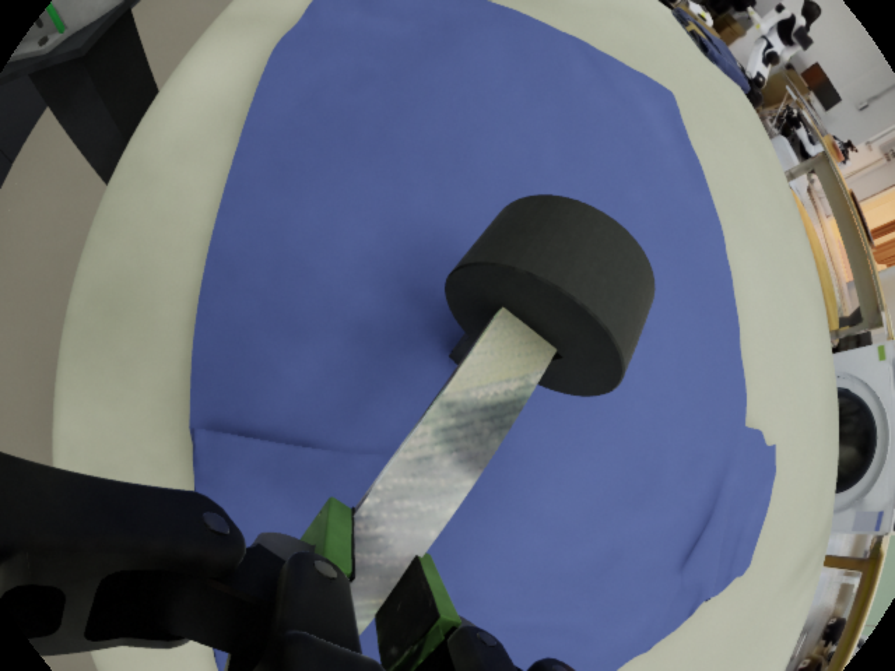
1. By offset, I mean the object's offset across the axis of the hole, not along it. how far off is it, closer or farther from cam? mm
closer, 2.9 mm
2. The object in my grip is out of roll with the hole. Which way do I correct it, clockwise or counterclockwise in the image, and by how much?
Clockwise, by 6°.
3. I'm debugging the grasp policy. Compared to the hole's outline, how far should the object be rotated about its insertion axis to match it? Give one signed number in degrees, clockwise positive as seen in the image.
6°
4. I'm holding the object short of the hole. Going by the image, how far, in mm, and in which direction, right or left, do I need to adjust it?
2.5 mm, right
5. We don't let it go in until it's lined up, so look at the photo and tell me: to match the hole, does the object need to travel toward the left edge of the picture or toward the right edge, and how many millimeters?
Toward the right edge, 2.5 mm
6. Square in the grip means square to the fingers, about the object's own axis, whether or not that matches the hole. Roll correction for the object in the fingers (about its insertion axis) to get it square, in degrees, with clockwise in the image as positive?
5°
